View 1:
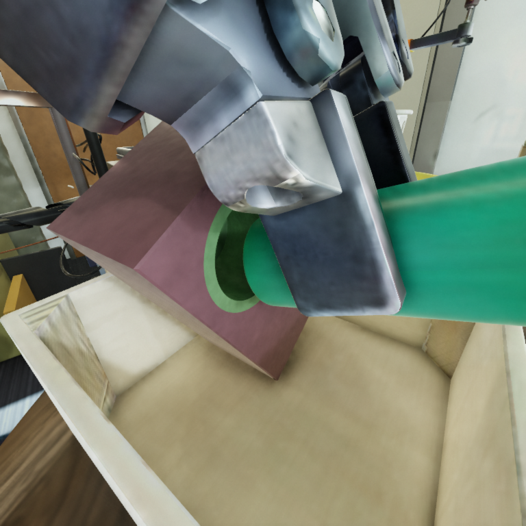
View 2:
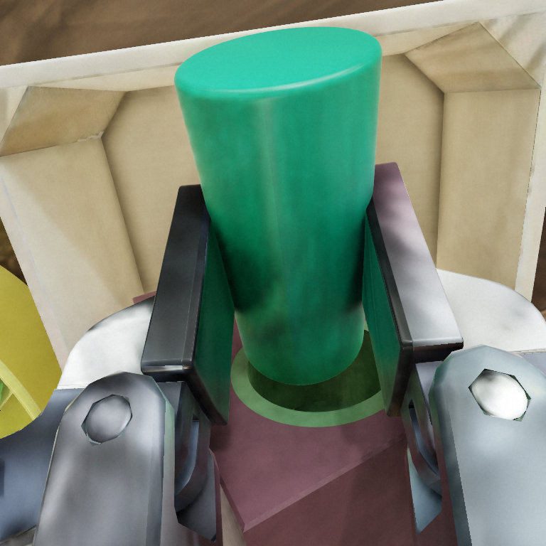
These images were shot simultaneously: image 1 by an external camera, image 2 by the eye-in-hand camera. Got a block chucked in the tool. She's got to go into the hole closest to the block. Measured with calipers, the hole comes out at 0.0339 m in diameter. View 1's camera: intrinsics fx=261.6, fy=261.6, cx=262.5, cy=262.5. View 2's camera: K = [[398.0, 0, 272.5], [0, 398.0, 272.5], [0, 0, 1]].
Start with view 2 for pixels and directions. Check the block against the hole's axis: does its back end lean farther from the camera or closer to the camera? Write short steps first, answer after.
If it were straight, the block would be seen about 58° from end-on
It's seen about 39° from end-on
Its back end leans 58 - 39 = 19° closer to the camera, so its leading end points farther from the camera
=> Closer

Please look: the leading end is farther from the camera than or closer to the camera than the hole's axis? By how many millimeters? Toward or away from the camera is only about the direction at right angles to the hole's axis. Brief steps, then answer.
View 2: leading end at (302, 333), hole at (318, 360)
View 1: leading end at (273, 260), hole at (254, 249)
Let g be the gap along the axis, d the offset away from view 2's camera, and s the offset to the right in view 2
s ≈ -3.3 mm
In view 2 it looks 6.4 mm out along the axis: 0.81 g + 0.59 d + 0.01 s = 6.4
In view 1 it looks 1.8 mm across the axis (down is positive): 0.86 d + 0.52 s = 1.8
Solving: g = 5.0 mm, d = 4.1 mm
=> 4.1 mm farther

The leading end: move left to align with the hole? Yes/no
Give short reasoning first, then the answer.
Leading end at (302, 333), hole at (318, 360)
Gap along the axis ≈ 5.0 mm
Pushed straight in, it lands at (303, 351)
Its miss has a component of 13.8 px left
Scale that way ≈ 4.2 px/mm
Offset = 13.8 / 4.2 = 3.3 mm
=> No
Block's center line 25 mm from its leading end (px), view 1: (349, 253)
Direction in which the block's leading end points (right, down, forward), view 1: [-0.75, 0.06, 0.66]
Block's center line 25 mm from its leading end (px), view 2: (291, 254)
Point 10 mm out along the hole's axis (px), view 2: (315, 323)
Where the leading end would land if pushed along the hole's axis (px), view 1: (260, 256)

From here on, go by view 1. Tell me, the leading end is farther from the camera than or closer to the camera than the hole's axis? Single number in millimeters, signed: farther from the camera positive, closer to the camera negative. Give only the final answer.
5.0

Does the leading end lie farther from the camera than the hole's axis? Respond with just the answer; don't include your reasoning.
Yes
